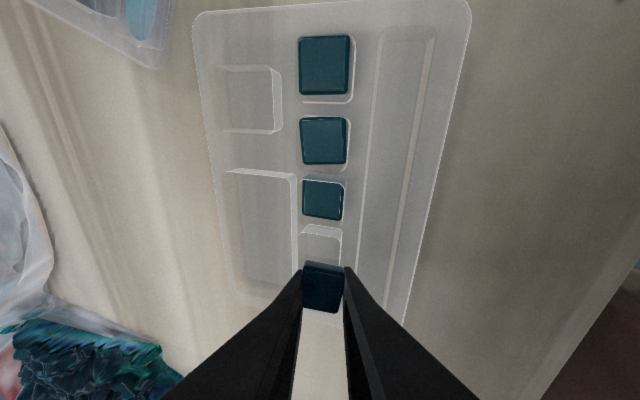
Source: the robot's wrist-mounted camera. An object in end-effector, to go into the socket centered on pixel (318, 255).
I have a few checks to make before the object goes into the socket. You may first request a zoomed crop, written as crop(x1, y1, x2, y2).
crop(260, 210, 370, 320)
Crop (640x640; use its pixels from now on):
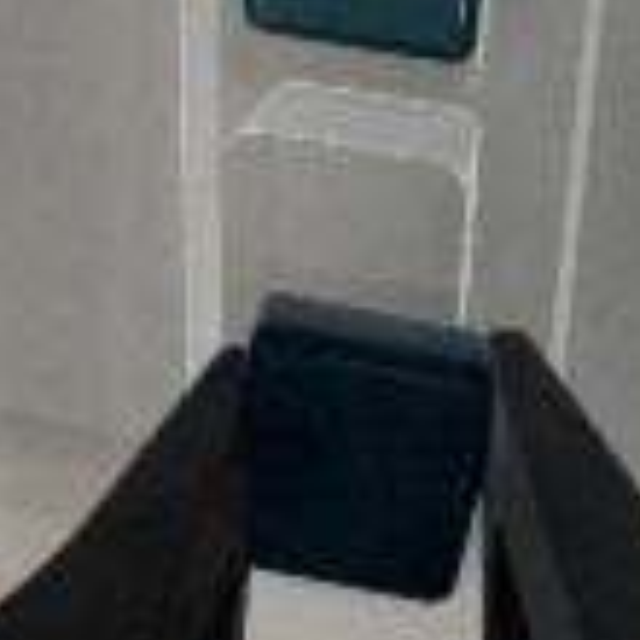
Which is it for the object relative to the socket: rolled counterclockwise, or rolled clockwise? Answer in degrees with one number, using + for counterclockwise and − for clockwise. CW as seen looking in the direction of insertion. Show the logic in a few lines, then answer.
Across its leading end, its midline runs from (237, 389) to (470, 437)
Matched to the socket, that would run from (235, 405) to (473, 421)
So it's rolled about 8° clockwise
Answer: -8
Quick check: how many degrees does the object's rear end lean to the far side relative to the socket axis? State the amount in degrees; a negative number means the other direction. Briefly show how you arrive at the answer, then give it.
Leading end at (354, 413)
10 mm back along its center line: (353, 476)
If it were straight, that would be at (323, 500)
The difference has a component of 28.2 px to the near side
At about 9.59 px/mm, that's 28.2 / 9.59 = 2.9 mm
Its rear end leans asin(2.9 / 10) = 17° that way, so its leading end points to the far side
Answer: -17
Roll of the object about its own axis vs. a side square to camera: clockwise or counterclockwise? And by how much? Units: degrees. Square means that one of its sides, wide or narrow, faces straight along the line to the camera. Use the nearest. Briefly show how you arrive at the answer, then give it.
Across its leading end, its midline runs from (237, 389) to (470, 437)
Square to the camera, that would run from (235, 411) to (473, 415)
So it's rolled about 11° clockwise
Answer: 11 degrees clockwise
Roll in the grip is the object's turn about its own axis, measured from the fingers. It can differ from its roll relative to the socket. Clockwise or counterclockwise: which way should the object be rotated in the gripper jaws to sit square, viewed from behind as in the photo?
Counterclockwise
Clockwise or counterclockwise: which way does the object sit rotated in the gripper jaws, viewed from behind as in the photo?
Clockwise
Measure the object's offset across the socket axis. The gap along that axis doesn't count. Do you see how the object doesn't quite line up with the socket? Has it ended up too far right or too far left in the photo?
It's ended up too far right.
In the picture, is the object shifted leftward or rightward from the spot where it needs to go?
It's shifted rightward.
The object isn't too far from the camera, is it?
Yes, it is.
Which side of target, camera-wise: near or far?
Far.
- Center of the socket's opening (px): (338, 262)
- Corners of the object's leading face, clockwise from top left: (261, 278), (497, 326), (445, 544), (215, 498)
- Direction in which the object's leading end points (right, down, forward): [0.01, -0.14, 0.99]
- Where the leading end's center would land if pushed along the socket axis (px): (374, 357)
